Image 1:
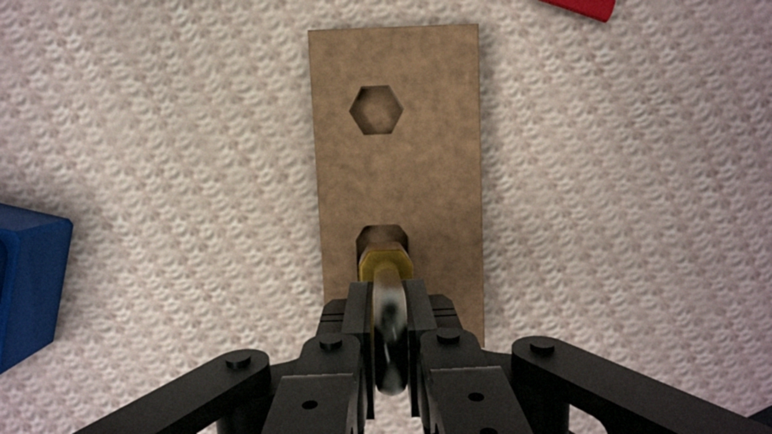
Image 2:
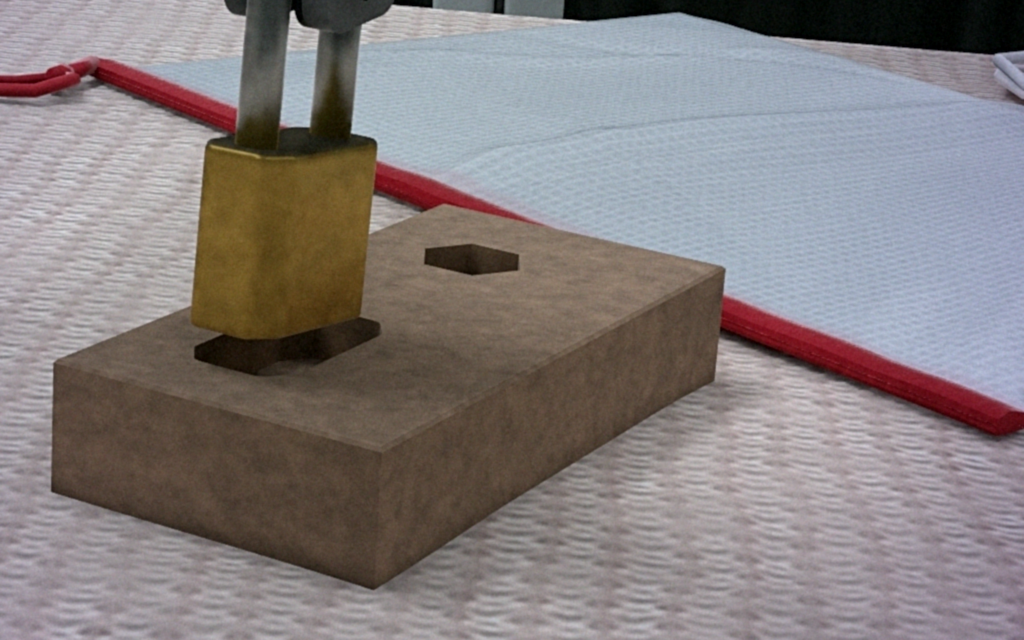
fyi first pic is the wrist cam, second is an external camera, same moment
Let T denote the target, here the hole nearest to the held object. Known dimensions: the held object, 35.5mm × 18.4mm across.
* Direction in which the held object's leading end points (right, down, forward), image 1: [-0.02, -0.04, 1.00]
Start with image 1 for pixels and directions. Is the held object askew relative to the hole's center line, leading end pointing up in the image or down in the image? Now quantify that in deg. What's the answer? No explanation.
Down, 5°
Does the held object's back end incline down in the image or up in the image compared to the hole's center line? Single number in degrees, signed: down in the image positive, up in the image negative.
-5
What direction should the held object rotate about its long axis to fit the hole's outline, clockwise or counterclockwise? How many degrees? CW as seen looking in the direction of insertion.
Counterclockwise, 1°
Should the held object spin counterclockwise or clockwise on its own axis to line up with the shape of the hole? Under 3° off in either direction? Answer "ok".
ok
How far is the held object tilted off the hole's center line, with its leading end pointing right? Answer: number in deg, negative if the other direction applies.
+1
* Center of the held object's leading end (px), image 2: (277, 318)
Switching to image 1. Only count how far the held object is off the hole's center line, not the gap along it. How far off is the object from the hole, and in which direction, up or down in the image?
5 mm down
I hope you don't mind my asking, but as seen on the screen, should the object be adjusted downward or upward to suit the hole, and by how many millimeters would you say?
Upward, 5 mm
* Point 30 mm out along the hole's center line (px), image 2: (297, 175)
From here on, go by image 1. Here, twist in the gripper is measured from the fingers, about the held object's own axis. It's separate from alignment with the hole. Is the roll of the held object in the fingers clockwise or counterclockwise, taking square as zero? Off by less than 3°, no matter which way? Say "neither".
neither
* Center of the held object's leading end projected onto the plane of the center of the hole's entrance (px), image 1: (384, 282)
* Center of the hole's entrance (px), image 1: (383, 271)
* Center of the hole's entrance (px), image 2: (289, 340)
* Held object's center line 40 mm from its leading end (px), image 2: (298, 91)
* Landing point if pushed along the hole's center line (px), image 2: (275, 347)
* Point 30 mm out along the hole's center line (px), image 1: (385, 292)
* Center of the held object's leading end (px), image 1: (385, 286)
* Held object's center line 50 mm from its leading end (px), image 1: (387, 314)
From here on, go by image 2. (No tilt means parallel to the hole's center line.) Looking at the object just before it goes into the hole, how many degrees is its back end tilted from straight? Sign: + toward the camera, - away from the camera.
-5°
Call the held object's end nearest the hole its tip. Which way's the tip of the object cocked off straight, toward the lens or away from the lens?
Toward
